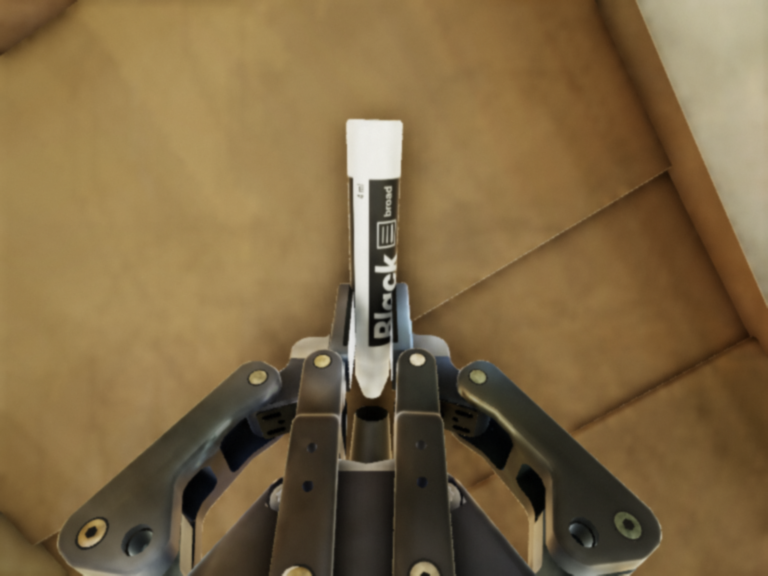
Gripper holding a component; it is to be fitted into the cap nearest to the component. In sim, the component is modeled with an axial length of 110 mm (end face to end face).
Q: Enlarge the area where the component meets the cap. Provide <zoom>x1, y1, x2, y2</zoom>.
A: <zoom>270, 250, 470, 450</zoom>
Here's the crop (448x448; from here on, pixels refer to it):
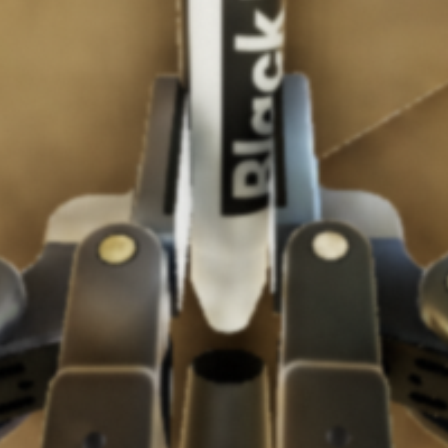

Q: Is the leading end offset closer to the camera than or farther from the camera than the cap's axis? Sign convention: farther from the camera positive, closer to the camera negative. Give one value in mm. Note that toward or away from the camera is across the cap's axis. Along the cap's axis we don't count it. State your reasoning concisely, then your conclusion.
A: Leading end at (228, 318), cap at (227, 366)
Gap along the axis ≈ 11.0 mm
Pushed straight in, it lands at (227, 371)
Its miss has a component of 5.1 px closer to the camera
Scale that way ≈ 2.41 px/mm
Offset = 5.1 / 2.41 = 2.1 mm
Answer: -2.1

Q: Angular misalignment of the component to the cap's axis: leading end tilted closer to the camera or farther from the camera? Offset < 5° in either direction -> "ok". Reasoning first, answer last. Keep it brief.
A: If it were straight, the component would be seen about 66° from end-on
It's seen about 52° from end-on
Its back end leans 66 - 52 = 14° closer to the camera, so its leading end points farther from the camera
Answer: Farther

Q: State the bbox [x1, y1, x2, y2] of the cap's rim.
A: [191, 349, 264, 384]

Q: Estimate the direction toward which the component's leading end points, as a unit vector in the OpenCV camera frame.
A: [-0.02, 0.92, 0.40]

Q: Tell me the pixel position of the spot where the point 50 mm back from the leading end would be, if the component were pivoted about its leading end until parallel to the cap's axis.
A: (234, 65)
